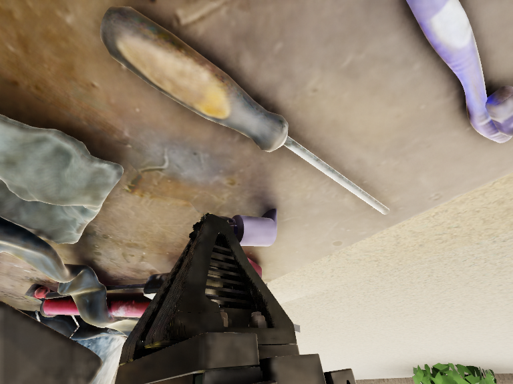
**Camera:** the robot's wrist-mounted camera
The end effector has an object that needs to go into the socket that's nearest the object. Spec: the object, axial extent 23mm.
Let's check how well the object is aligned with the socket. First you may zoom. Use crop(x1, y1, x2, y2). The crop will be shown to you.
crop(170, 180, 270, 280)
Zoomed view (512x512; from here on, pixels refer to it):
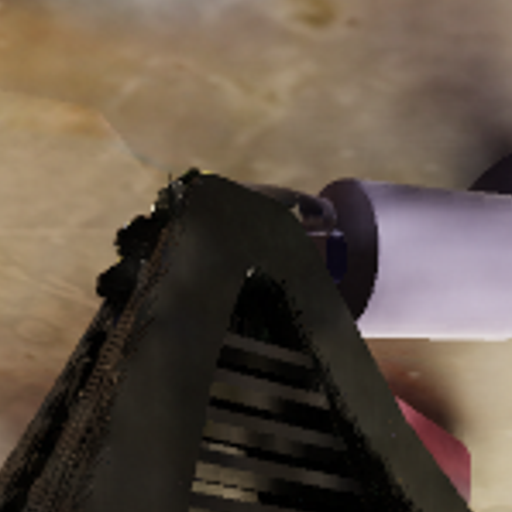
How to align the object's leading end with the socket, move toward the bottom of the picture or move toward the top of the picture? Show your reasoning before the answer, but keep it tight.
Leading end at (330, 216), socket at (336, 256)
Gap along the axis ≈ 0.6 mm
Pushed straight in, it lands at (334, 216)
Its miss has a component of 38.9 px toward the top of the picture
Scale that way ≈ 7.22 px/mm
Offset = 38.9 / 7.22 = 5.4 mm
Answer: Down
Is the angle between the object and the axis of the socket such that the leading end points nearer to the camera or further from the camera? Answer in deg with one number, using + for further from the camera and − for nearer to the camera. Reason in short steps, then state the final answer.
Leading end at (330, 216)
10 mm back along its center line: (273, 211)
If it were straight, that would be at (267, 211)
The difference has a component of 5.2 px nearer to the camera
At about 3.53 px/mm, that's 5.2 / 3.53 = 1.5 mm
Its tail end leans asin(1.5 / 10) = 9° that way, so its leading end points further from the camera
Answer: 9
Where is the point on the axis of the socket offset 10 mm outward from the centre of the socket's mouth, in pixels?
(272, 252)
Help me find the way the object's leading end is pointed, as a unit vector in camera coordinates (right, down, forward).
[0.71, 0.16, 0.69]
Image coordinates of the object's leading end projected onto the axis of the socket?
(333, 255)
